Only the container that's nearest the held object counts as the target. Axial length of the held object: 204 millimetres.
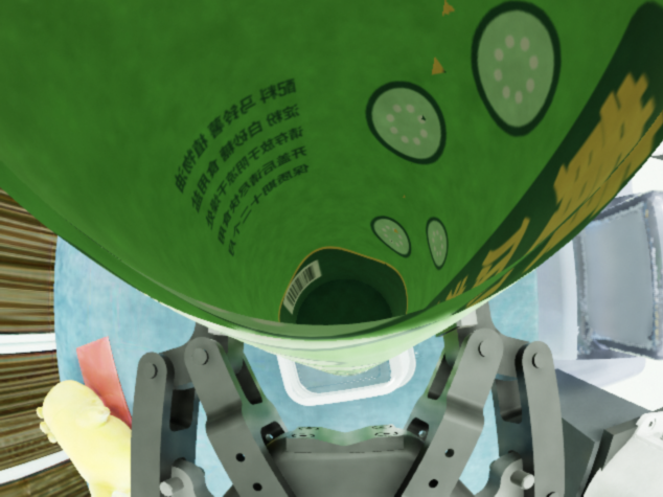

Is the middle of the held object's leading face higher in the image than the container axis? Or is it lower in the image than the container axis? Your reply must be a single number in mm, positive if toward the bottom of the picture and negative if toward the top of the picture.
-2
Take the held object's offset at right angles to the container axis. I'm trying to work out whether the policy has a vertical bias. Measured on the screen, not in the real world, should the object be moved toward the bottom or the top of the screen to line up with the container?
Bottom
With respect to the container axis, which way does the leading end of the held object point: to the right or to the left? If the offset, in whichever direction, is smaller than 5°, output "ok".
Left
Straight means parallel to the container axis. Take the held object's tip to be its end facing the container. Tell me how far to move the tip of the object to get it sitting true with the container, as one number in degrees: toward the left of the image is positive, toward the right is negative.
-7°
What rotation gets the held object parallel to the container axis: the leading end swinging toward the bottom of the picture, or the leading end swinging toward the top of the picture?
Up
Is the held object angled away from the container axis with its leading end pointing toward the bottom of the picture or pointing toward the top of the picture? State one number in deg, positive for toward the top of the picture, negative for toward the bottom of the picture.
-17
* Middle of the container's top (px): [326, 326]
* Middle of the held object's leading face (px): [344, 326]
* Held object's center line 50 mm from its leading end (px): [343, 308]
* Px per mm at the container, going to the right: 1.4
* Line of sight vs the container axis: 14°
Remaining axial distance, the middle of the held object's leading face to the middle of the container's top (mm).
Hard to tell from nearly end-on: about 7 to 30 mm. A side view would settle it.
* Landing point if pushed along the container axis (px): [348, 323]
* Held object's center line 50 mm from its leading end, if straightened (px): [329, 338]
